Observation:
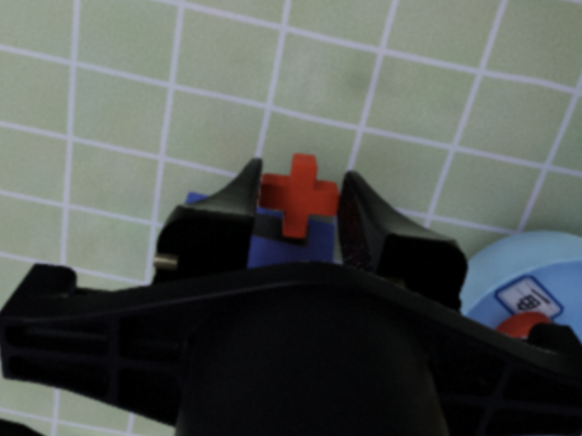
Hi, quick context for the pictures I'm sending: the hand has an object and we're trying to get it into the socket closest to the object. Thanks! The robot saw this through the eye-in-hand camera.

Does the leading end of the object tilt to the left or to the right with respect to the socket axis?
right
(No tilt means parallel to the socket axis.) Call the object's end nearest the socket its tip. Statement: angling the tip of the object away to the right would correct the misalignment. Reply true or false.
false
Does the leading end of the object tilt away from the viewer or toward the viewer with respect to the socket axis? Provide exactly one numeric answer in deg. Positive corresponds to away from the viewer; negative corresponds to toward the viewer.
-19
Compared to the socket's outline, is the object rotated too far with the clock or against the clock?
against
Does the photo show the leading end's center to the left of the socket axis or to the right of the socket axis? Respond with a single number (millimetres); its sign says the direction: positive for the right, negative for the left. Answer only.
+10
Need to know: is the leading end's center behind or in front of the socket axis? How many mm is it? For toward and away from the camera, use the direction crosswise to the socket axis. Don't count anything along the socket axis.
6 mm in front
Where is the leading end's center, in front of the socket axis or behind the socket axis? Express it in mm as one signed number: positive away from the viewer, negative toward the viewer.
-6
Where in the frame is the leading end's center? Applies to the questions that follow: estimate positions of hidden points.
(293, 231)
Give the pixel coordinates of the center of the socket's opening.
(269, 227)
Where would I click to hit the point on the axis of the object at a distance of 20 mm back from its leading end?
(300, 188)
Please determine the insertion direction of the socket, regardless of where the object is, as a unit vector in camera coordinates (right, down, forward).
[-0.20, 0.79, 0.58]
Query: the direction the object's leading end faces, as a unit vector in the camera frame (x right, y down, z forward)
[-0.15, 0.95, 0.28]
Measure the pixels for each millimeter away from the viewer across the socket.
1.7
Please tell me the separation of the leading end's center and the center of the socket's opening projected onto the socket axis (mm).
8
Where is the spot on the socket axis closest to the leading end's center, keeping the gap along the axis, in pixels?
(272, 214)
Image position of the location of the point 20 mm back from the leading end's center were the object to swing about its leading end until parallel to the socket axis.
(303, 197)
